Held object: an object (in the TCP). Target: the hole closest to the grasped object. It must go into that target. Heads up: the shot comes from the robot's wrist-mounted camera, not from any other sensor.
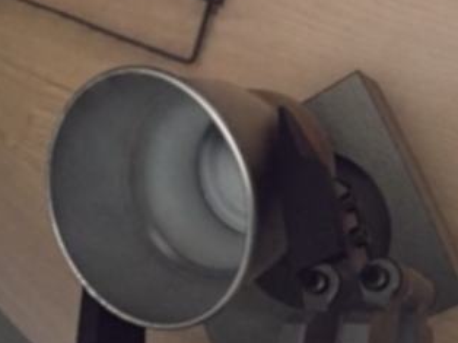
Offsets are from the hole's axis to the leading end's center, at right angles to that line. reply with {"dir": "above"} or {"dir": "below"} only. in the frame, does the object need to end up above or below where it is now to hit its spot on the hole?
{"dir": "below"}
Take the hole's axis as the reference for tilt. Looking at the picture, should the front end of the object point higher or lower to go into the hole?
lower
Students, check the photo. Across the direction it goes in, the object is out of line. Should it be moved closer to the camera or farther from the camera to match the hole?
Closer
